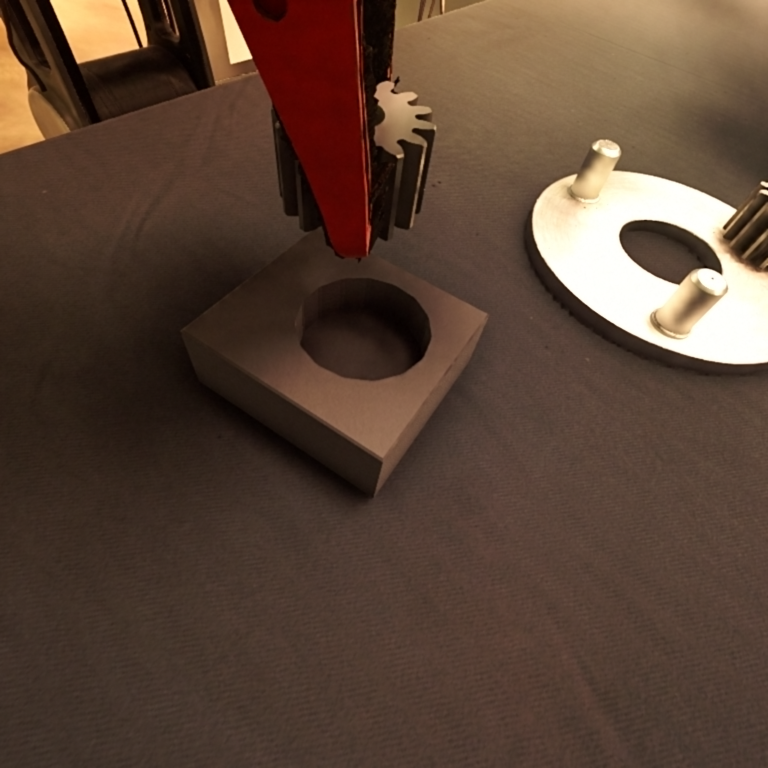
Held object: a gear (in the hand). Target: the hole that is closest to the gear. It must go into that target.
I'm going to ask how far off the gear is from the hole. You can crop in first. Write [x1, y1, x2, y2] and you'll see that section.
[200, 60, 570, 430]
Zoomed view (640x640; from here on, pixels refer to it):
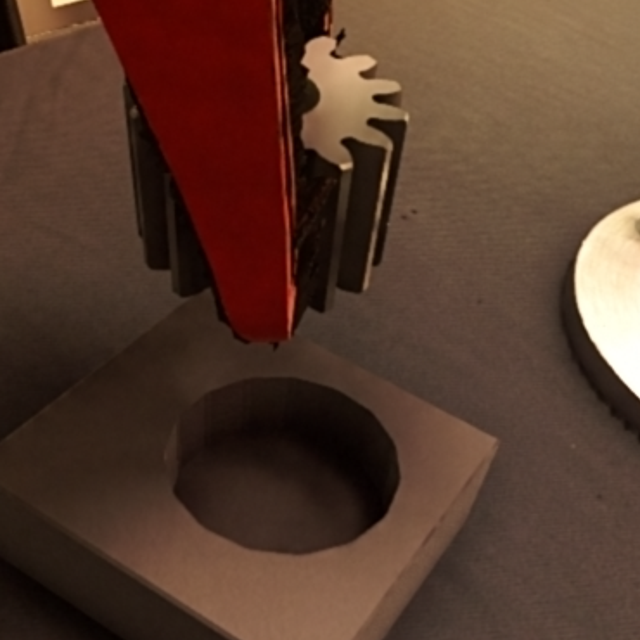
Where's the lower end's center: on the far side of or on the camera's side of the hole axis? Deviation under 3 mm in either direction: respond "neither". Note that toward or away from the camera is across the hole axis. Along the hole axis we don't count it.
Far side
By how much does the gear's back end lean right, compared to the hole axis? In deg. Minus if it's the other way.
-1
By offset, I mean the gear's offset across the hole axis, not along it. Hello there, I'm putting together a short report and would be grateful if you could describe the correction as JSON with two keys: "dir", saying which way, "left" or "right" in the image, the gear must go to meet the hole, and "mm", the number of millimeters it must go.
{"dir": "right", "mm": 7}
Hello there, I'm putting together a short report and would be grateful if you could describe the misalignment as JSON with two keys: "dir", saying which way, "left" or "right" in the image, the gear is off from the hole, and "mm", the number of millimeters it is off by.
{"dir": "left", "mm": 7}
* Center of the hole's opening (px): (284, 458)
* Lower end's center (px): (262, 240)
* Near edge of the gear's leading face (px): (253, 321)
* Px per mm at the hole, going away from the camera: 4.0
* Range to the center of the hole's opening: 14.8 cm
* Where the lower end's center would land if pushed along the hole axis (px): (254, 360)
